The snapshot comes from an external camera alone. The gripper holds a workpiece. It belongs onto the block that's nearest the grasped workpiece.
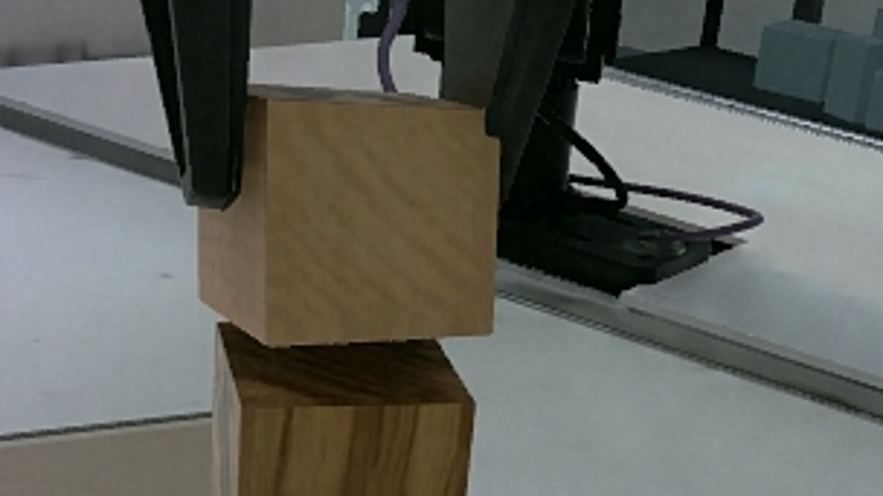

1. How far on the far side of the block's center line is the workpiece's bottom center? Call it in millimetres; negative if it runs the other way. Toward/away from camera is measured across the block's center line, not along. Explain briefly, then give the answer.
Bottom at (344, 318), block at (343, 360)
Gap along the axis ≈ 5.7 mm
Pushed straight on, it lands at (341, 358)
Its miss has a component of 2.2 px farther from the camera
Scale that way ≈ 2.85 px/mm
Offset = 2.2 / 2.85 = 0.8 mm
Answer: 0.8

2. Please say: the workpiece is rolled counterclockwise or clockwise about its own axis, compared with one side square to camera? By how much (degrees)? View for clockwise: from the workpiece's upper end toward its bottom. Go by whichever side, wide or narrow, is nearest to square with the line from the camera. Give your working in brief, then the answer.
Across its bottom, its midline runs from (229, 323) to (448, 314)
Square to the camera, that would run from (225, 315) to (457, 322)
So it's rolled about 20° counterclockwise
Answer: counterclockwise, 20 degrees

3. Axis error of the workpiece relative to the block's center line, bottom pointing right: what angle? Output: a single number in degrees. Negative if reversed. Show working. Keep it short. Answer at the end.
Bottom at (344, 318)
20 mm back along its center line: (346, 169)
If it were straight, that would be at (354, 174)
The difference has a component of 7.8 px left
At about 8.13 px/mm, that's 7.8 / 8.13 = 1.0 mm
Its upper end leans asin(1.0 / 20) = 3° that way, so its bottom points right
Answer: 3

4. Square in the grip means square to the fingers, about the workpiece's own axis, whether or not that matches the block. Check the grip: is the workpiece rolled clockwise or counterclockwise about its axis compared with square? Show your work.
Across its bottom, its midline runs from (229, 323) to (448, 314)
Square in the fingers, that would run from (225, 319) to (454, 318)
So it's rolled about 9° counterclockwise
Answer: counterclockwise

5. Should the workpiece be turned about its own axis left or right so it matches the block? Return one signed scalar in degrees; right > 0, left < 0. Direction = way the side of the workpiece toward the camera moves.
-9

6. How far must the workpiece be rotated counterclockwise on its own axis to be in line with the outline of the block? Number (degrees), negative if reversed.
-9

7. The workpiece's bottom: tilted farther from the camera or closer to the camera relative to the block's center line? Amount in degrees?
closer, 10 degrees
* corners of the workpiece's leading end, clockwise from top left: (197, 301), (407, 295), (494, 336), (265, 347)
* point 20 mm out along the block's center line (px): (352, 219)
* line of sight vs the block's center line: 67 degrees
